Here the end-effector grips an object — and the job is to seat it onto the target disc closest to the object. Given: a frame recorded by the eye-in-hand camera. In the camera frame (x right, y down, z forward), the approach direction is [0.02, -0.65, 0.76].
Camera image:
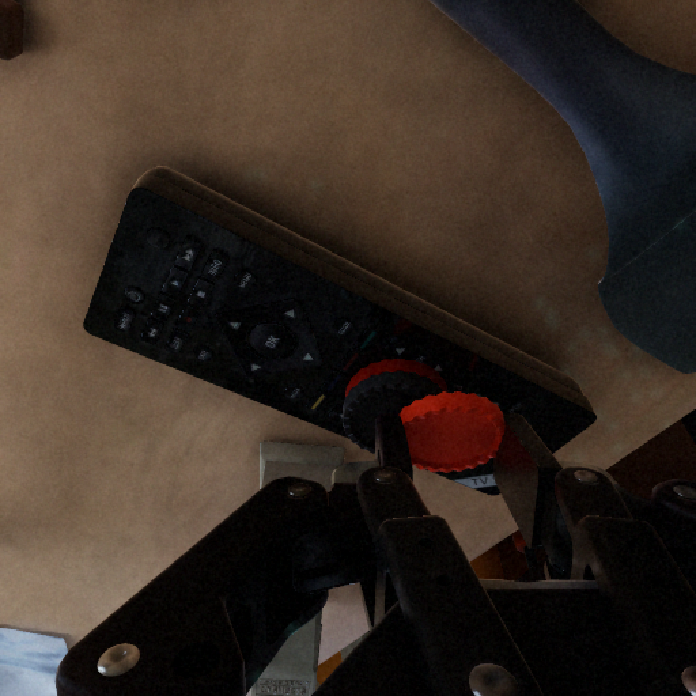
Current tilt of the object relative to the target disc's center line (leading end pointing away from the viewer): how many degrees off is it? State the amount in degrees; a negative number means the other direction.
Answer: -6

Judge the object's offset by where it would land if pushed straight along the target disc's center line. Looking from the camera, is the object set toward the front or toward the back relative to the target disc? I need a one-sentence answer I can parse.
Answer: It is set toward the front.

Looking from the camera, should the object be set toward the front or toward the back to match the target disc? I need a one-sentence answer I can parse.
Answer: It should be set toward the back.

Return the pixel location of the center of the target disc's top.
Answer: (396, 423)

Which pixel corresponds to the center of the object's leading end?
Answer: (447, 425)

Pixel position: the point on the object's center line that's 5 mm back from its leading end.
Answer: (449, 439)

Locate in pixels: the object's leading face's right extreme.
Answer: (503, 420)

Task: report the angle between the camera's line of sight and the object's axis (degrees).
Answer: 55

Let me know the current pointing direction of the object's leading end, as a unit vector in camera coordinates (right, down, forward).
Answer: [0.00, -0.73, 0.69]

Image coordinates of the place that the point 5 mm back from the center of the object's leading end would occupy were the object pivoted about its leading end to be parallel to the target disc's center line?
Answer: (449, 438)

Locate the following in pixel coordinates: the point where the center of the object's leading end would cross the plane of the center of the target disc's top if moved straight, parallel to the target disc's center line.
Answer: (446, 416)

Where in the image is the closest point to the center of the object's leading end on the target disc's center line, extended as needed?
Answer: (396, 432)
